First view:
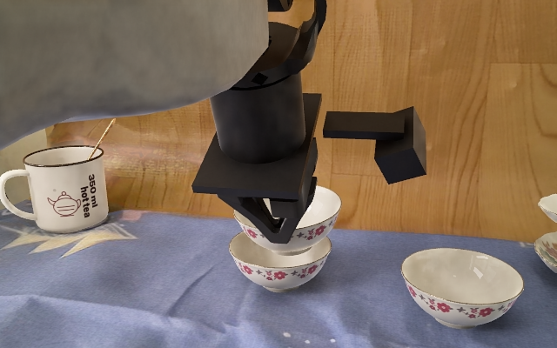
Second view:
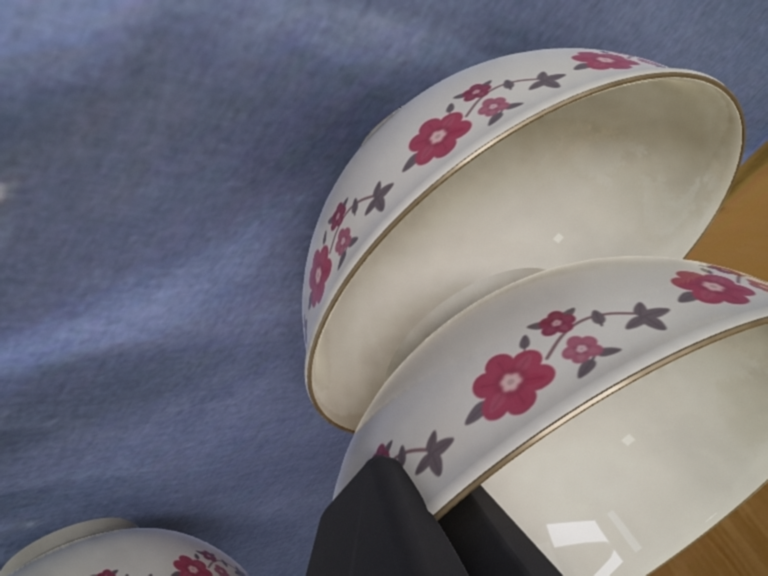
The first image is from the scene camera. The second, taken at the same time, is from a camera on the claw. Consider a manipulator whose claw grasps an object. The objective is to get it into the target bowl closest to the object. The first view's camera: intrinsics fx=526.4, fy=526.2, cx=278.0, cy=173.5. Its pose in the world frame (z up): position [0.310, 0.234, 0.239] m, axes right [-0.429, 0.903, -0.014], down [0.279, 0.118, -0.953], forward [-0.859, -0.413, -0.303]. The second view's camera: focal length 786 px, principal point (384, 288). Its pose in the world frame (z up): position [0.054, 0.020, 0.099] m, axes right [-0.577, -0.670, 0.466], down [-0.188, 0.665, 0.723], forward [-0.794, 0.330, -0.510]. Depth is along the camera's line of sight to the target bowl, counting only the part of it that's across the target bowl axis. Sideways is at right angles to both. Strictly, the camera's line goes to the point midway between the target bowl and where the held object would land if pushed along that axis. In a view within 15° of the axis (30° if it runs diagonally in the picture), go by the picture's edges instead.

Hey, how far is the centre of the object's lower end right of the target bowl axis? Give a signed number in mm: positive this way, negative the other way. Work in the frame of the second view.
-14.6
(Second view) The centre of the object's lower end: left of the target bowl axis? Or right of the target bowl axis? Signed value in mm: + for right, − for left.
-14.6
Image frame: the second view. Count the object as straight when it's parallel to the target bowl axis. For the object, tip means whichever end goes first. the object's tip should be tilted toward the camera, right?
yes
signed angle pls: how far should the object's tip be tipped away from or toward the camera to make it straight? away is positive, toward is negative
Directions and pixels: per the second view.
-6°
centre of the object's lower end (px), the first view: (291, 244)
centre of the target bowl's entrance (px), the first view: (280, 243)
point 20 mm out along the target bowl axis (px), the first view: (279, 223)
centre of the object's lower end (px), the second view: (479, 347)
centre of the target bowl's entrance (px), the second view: (534, 285)
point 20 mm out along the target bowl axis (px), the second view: (601, 370)
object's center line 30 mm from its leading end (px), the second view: (577, 485)
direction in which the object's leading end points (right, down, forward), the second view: [-0.44, -0.67, 0.60]
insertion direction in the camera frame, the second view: [-0.47, -0.72, 0.51]
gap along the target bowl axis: 4.6 mm
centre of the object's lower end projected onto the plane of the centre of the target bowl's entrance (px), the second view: (466, 328)
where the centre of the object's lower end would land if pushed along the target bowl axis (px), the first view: (291, 249)
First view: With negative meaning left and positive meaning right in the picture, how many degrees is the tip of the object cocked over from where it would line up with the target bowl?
4°
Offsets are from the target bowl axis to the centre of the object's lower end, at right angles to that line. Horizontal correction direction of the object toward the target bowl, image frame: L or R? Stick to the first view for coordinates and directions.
L
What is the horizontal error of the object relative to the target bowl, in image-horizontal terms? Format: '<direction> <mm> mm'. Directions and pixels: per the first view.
right 9.6 mm
